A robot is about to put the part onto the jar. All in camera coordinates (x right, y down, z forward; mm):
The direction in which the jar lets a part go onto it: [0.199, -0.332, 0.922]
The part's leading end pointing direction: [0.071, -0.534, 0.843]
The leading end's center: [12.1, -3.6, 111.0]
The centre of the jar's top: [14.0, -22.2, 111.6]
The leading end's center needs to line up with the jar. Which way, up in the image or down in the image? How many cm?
Up, 1.7 cm
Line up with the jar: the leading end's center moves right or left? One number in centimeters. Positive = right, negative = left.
0.0
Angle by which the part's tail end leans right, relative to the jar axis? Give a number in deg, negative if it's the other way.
7.1
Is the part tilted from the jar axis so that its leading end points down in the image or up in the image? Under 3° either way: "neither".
Up
